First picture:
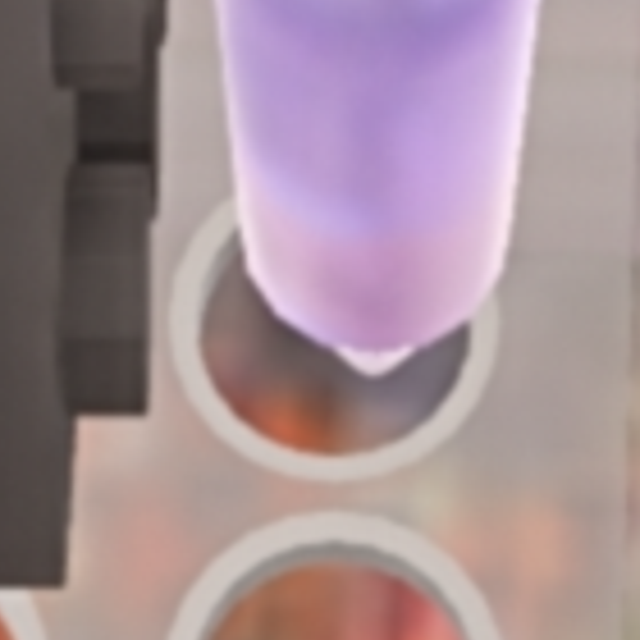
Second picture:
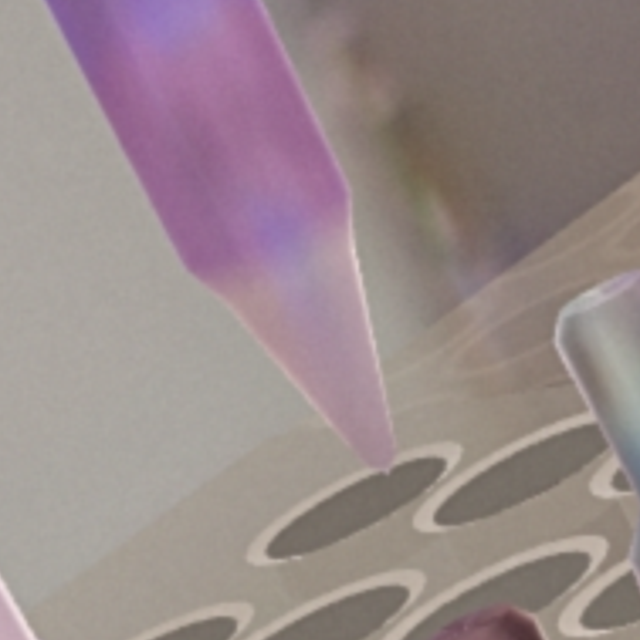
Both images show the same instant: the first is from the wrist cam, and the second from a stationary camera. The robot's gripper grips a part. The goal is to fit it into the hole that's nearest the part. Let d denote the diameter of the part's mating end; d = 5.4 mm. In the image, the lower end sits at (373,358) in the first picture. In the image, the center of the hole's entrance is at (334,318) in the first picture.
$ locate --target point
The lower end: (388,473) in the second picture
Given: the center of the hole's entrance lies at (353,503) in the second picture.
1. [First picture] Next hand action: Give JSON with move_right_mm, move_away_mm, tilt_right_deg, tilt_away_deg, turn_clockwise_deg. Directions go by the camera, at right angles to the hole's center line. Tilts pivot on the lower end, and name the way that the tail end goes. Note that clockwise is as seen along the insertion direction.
{"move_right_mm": -1.6, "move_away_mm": 2.0, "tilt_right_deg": -1, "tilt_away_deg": 1, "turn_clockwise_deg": 0}

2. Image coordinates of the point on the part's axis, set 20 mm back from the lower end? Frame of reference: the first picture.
(375,185)

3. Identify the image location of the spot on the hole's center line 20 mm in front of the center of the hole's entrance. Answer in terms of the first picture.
(326,130)

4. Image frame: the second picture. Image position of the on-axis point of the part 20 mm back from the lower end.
(234,164)

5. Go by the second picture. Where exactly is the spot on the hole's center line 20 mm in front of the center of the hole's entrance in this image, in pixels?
(192,198)

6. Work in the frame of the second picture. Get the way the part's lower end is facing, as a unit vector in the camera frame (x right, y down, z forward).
[0.45, 0.86, 0.23]

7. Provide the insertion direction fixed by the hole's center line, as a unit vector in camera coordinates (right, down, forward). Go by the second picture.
[0.47, 0.85, 0.21]

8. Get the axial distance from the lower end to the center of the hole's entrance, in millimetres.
1

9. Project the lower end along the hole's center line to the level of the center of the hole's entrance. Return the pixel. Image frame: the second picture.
(394,484)

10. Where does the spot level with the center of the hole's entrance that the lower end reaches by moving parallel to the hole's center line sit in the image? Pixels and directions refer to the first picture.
(373,364)

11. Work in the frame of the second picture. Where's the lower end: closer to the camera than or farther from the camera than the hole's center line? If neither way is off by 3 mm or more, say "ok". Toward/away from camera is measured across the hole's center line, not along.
ok

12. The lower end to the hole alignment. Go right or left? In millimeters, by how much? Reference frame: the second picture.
3 mm left

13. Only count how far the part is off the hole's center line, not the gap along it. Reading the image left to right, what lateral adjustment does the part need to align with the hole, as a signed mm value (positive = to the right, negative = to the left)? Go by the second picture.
-3 mm
